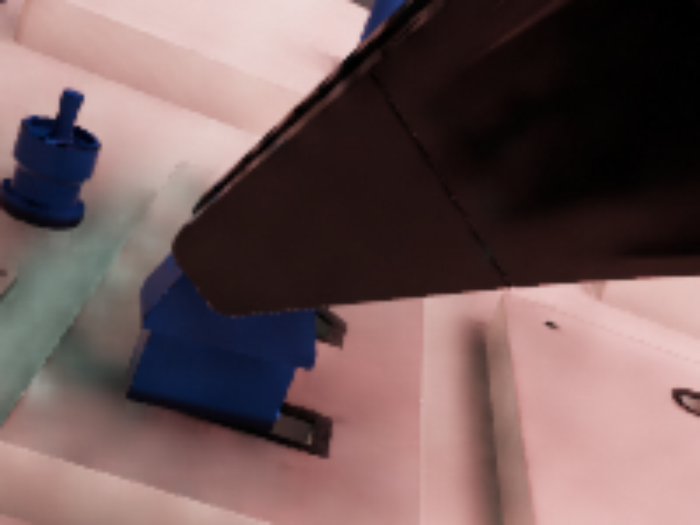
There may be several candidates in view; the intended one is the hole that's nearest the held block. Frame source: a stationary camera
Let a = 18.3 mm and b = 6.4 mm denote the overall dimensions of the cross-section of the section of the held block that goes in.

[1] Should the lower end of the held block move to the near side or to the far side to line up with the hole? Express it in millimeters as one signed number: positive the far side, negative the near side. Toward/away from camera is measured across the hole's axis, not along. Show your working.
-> Leading end at (199, 403), hole at (241, 409)
Gap along the axis ≈ 1.0 mm
Pushed straight in, it lands at (196, 410)
Its miss has a component of 15.3 px to the near side
Scale that way ≈ 3.59 px/mm
Offset = 15.3 / 3.59 = 4.3 mm
=> 4.3
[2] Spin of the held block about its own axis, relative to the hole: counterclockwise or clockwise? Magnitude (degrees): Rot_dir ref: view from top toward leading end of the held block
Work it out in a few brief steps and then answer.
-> Across its leading end, its midline runs from (125, 386) to (269, 419)
Matched to the hole, that would run from (126, 379) to (269, 427)
So it's rolled about 13° counterclockwise
=> 13° counterclockwise
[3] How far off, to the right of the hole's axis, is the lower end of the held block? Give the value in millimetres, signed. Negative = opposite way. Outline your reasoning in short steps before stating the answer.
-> Leading end at (199, 403), hole at (241, 409)
Gap along the axis ≈ 1.0 mm
Pushed straight in, it lands at (196, 410)
Its miss has a component of 41.8 px left
Scale that way ≈ 8.02 px/mm
Offset = 41.8 / 8.02 = 5.2 mm
=> -5.2
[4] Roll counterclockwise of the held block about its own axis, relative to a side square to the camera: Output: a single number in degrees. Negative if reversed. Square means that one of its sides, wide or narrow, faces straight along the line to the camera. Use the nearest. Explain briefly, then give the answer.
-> Across its leading end, its midline runs from (125, 386) to (269, 419)
Square to the camera, that would run from (126, 379) to (269, 427)
So it's rolled about 13° counterclockwise
=> 13
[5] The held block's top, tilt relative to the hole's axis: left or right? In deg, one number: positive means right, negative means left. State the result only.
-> 1
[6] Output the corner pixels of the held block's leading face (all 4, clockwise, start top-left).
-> (124, 374), (266, 407), (271, 432), (125, 399)
